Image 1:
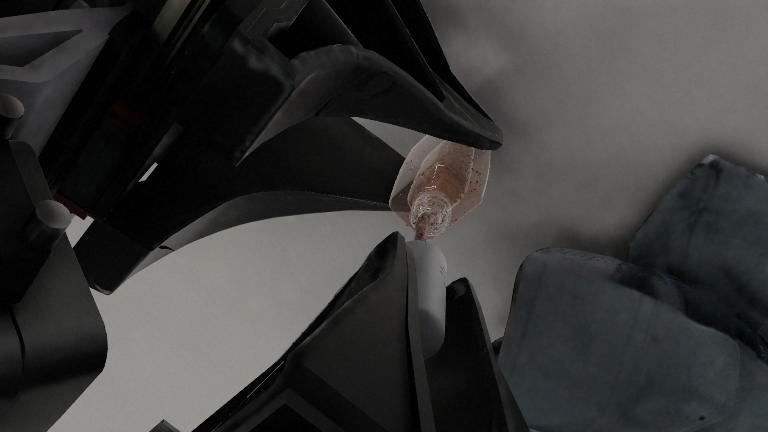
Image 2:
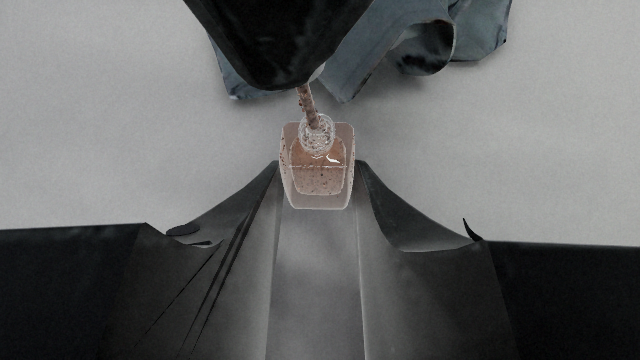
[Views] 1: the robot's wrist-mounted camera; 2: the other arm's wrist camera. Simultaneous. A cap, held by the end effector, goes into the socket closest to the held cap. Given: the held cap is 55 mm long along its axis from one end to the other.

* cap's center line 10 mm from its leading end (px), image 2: (307, 104)
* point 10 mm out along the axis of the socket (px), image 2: (315, 104)
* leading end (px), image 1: (422, 220)
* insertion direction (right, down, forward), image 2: [0.00, 0.45, 0.89]
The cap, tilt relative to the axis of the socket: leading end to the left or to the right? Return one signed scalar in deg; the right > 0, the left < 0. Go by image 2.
9.9
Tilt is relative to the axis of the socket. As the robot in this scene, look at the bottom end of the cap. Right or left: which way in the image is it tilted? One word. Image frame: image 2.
right
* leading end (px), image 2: (313, 126)
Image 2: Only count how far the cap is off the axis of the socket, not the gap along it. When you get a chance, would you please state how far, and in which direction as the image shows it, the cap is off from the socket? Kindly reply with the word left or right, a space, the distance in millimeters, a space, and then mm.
left 0.7 mm
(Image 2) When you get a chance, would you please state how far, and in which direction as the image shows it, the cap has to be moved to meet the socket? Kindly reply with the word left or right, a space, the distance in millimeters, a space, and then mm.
right 0.7 mm
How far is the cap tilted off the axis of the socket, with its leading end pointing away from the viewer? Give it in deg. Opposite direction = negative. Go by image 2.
-0.4
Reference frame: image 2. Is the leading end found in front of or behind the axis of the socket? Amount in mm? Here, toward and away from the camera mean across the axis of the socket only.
in front, 2.3 mm
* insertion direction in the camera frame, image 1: [0.21, -0.54, 0.81]
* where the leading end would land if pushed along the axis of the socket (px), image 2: (314, 131)
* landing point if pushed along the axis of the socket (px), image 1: (424, 215)
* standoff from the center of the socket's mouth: 2.8 mm
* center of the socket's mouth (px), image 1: (428, 221)
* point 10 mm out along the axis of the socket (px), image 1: (423, 241)
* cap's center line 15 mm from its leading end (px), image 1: (420, 245)
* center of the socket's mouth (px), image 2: (316, 125)
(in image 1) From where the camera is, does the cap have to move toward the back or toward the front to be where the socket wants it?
back
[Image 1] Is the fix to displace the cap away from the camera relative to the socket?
Yes
